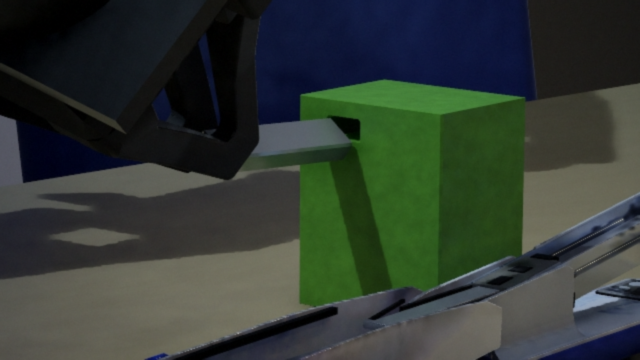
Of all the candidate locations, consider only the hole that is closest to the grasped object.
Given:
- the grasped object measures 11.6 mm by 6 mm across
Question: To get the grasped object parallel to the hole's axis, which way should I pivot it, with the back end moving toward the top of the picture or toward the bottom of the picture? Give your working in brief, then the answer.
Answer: Leading end at (336, 138)
30 mm back along its center line: (266, 145)
If it were straight, that would be at (266, 152)
The difference has a component of 6.6 px toward the top of the picture
At about 3.65 px/mm, that's 6.6 / 3.65 = 1.8 mm
Its back end leans asin(1.8 / 30) = 3° that way, so its leading end points toward the bottom of the picture
Answer: down

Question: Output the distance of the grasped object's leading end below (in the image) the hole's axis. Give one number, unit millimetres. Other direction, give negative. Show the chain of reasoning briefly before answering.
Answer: Leading end at (336, 138), hole at (343, 128)
Gap along the axis ≈ 1.2 mm
Pushed straight in, it lands at (338, 137)
Its miss has a component of 7.7 px toward the bottom of the picture
Scale that way ≈ 3.53 px/mm
Offset = 7.7 / 3.53 = 2.2 mm
Answer: +2.2

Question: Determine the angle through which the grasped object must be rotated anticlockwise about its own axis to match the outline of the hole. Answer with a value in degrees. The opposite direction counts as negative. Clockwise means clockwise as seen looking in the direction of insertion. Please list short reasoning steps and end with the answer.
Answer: Across its leading end, its midline runs from (323, 124) to (348, 152)
Matched to the hole, that would run from (320, 135) to (351, 140)
So it's rolled about 36° clockwise
Answer: +36

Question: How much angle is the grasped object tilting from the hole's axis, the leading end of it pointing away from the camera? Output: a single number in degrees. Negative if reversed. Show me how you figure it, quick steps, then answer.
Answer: If it were straight, the grasped object would be seen about 40° from end-on
It's seen about 40° from end-on
Its back end leans 40 - 40 = 0°
Answer: 0

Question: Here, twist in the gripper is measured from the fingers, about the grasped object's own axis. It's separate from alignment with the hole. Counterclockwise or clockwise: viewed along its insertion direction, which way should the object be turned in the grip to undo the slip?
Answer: It should be turned counterclockwise in the grip.

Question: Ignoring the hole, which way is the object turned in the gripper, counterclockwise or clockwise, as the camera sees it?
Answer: It's turned clockwise in the gripper.

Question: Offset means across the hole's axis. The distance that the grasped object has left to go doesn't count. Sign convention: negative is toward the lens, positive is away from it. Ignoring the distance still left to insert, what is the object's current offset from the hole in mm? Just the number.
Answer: 2.3

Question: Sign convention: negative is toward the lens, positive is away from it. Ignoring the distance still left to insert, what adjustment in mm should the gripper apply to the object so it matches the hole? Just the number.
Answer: -2.3

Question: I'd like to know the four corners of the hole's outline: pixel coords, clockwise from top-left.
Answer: (326, 114), (360, 119), (360, 143), (326, 138)

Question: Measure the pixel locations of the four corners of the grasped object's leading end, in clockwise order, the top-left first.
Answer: (329, 116), (353, 144), (343, 159), (318, 132)

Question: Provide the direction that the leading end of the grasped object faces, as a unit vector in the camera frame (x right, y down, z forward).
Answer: [0.64, -0.08, 0.76]

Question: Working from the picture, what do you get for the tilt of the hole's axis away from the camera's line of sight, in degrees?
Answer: 40

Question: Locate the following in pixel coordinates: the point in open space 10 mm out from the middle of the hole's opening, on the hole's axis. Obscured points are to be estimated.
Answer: (320, 133)

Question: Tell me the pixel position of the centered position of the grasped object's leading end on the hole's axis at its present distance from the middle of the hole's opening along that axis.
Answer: (340, 129)
